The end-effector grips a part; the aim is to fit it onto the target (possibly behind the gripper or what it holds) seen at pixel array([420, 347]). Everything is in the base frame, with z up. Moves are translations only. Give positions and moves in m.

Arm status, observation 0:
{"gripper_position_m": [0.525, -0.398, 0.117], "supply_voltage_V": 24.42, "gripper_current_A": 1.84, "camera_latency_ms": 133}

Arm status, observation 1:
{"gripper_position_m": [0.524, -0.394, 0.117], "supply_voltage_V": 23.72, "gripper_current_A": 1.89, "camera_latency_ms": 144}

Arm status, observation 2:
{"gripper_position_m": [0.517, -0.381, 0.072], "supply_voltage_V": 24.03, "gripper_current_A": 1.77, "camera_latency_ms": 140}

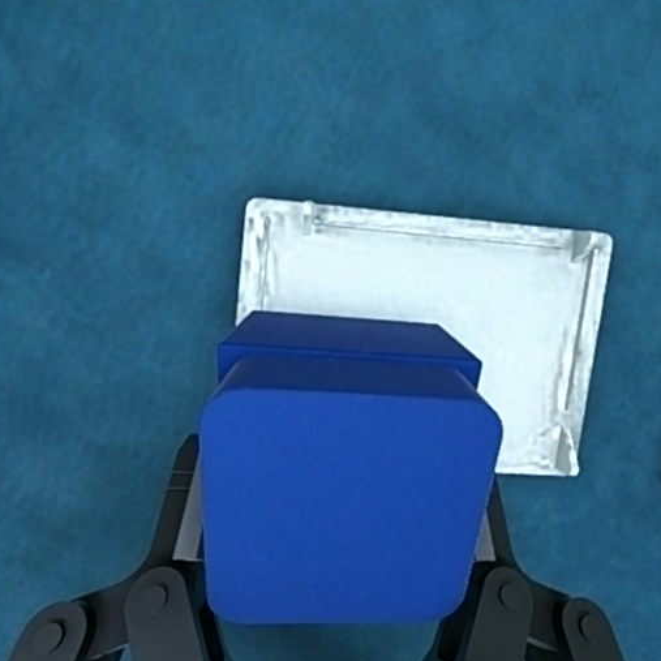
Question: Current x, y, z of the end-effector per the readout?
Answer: [0.517, -0.381, 0.072]
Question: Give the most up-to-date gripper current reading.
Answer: 1.77 A
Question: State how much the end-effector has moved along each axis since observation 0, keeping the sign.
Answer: [-0.008, 0.017, -0.045]
